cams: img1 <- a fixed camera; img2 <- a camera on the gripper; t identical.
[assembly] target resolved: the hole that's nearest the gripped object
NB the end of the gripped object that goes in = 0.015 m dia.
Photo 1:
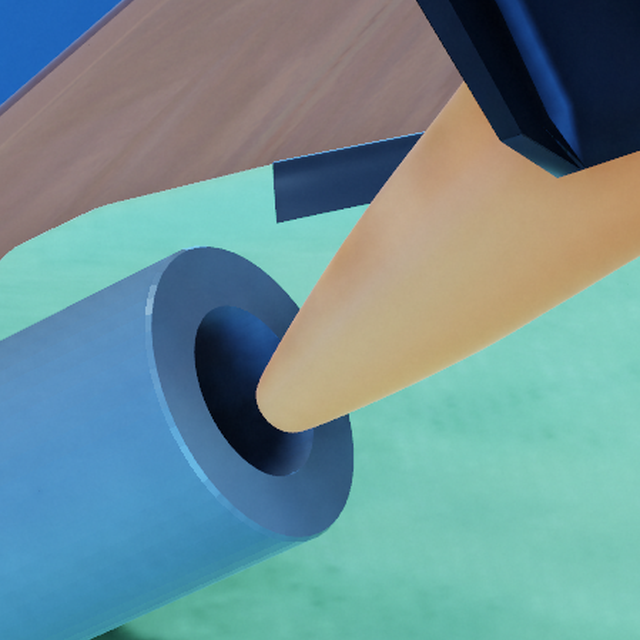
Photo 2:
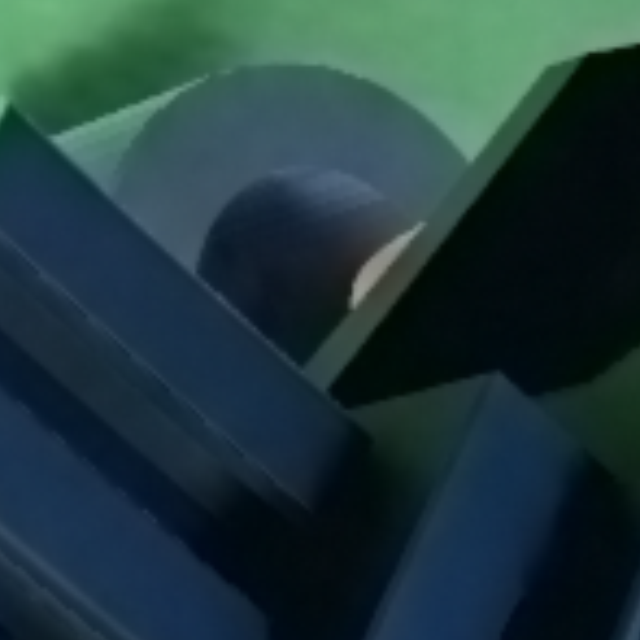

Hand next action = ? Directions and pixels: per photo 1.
Swing the gripped object's tail end 13 degrees toward the bottom of the picture, pivoting on its leading end. Shift the gripped object 2.8 mm toward the top of the picture and 1.9 mm further from the camera. Then guide it straight in.
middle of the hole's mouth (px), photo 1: [254, 390]
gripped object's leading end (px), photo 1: [272, 413]
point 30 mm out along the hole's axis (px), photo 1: [494, 276]
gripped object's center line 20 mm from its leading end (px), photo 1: [405, 299]
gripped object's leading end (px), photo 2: [388, 302]
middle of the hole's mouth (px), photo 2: [324, 316]
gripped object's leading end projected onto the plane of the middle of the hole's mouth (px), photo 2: [369, 307]
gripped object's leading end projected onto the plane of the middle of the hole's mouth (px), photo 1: [257, 420]
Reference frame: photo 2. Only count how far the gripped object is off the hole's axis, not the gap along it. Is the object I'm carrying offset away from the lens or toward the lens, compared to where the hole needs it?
It's offset away from the lens.
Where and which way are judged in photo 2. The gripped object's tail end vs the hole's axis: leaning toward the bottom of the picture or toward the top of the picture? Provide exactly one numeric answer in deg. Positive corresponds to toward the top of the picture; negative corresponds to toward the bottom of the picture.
-8
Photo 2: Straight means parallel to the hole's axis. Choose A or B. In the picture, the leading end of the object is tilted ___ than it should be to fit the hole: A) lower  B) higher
B
